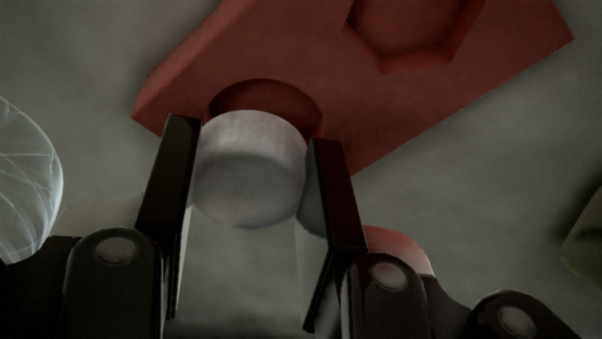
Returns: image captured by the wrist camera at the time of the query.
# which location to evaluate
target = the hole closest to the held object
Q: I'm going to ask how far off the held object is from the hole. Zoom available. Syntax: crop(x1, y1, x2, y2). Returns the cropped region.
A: crop(50, 0, 330, 280)
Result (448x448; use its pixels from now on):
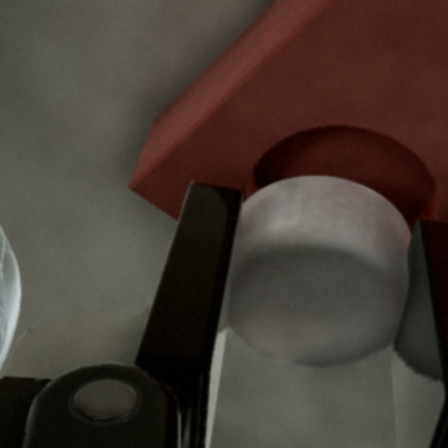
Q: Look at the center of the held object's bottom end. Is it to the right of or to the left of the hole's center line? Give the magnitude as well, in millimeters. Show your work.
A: Leading end at (321, 248), hole at (342, 206)
Gap along the axis ≈ 5.2 mm
Pushed straight in, it lands at (323, 225)
Its miss has a component of 16.6 px left
Scale that way ≈ 6.56 px/mm
Offset = 16.6 / 6.56 = 2.5 mm
=> left, 2.5 mm
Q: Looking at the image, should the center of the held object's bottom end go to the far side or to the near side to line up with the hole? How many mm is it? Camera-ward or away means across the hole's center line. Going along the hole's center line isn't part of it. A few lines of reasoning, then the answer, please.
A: Leading end at (321, 248), hole at (342, 206)
Gap along the axis ≈ 5.2 mm
Pushed straight in, it lands at (323, 225)
Its miss has a component of 21.1 px to the far side
Scale that way ≈ 4.95 px/mm
Offset = 21.1 / 4.95 = 4.3 mm
=> near side, 4.3 mm
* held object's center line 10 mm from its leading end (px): (315, 296)
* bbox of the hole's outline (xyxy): [246, 125, 438, 274]
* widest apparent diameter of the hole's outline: 193 px
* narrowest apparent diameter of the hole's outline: 147 px
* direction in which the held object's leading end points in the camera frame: [0.01, -0.70, 0.72]
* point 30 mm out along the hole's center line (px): (328, 361)
